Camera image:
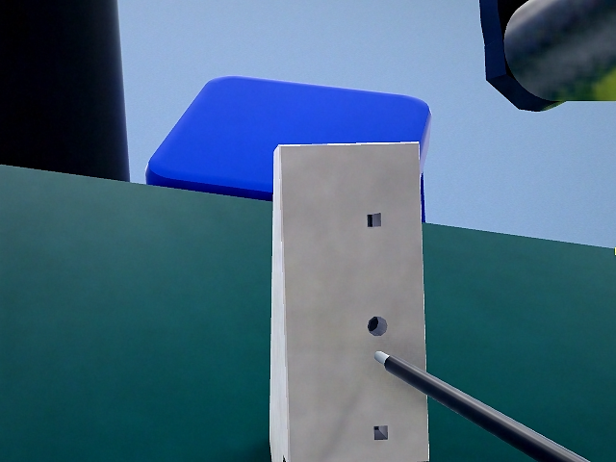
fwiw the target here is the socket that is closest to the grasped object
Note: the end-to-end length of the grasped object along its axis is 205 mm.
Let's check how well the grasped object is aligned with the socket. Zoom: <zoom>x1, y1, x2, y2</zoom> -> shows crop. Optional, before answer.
<zoom>310, 280, 430, 400</zoom>
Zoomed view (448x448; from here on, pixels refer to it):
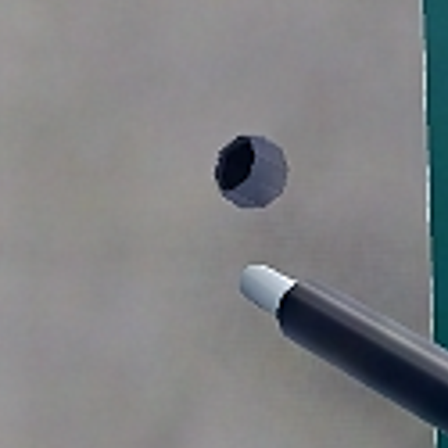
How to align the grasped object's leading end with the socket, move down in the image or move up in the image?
Up
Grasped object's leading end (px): (255, 282)
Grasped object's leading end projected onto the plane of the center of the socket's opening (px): (249, 278)
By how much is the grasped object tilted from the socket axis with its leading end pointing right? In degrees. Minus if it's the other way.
-9
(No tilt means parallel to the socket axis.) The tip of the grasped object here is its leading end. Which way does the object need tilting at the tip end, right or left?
Right
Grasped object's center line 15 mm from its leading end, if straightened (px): (297, 308)
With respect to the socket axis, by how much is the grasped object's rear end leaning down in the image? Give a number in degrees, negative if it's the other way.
5
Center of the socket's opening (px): (251, 171)
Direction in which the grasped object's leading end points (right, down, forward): [-0.26, -0.07, 0.96]
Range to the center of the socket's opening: 25.1 cm
